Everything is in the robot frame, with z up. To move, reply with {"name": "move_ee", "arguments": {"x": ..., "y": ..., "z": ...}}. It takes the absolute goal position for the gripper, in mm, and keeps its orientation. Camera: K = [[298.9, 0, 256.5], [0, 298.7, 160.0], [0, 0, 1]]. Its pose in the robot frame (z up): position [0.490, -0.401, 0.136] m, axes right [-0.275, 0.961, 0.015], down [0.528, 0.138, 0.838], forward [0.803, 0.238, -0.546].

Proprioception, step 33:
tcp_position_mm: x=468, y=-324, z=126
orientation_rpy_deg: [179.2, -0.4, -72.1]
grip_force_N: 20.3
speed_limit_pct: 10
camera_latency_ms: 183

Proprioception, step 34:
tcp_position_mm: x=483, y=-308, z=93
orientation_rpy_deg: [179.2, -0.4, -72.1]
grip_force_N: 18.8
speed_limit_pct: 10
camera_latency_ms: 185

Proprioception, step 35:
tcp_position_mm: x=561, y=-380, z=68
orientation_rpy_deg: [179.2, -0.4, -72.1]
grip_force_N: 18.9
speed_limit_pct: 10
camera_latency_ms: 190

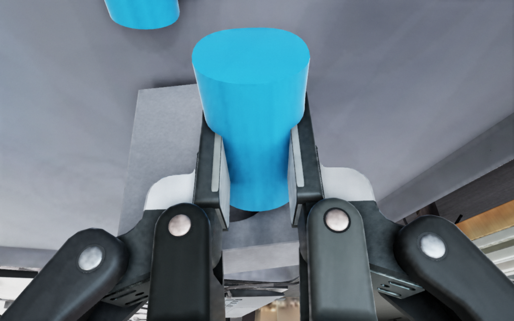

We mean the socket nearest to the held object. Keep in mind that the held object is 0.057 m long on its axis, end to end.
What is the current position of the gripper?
x=561, y=-380, z=68
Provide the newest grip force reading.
18.9 N
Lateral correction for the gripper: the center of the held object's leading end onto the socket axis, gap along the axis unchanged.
{"name": "move_ee", "arguments": {"x": 565, "y": -391, "z": 66}}
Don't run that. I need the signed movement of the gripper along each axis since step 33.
x=93, y=-56, z=-58
